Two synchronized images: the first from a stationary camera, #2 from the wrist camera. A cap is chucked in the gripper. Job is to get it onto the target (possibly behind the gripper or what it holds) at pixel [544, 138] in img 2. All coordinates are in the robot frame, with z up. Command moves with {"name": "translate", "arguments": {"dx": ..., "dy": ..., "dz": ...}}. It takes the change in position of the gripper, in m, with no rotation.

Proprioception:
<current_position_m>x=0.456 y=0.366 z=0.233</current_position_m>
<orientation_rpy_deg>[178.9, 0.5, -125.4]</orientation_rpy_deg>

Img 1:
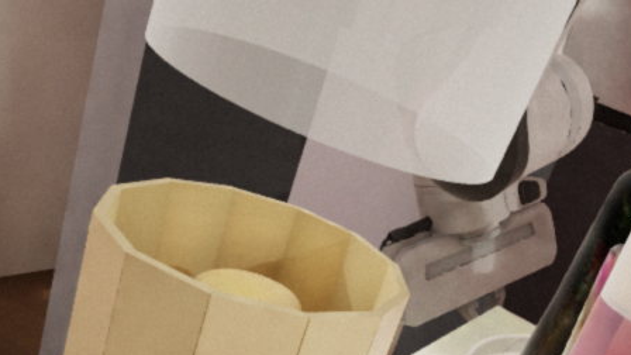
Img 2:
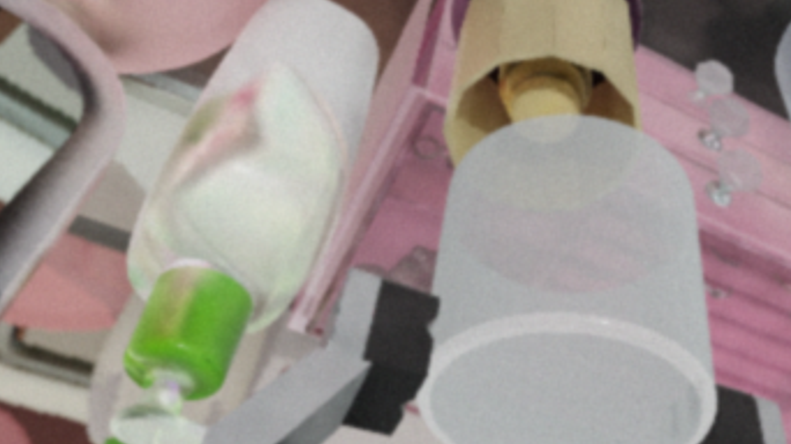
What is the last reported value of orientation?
[178.9, 0.5, -125.4]

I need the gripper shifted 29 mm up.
{"name": "translate", "arguments": {"dx": 0.000, "dy": 0.000, "dz": 0.029}}
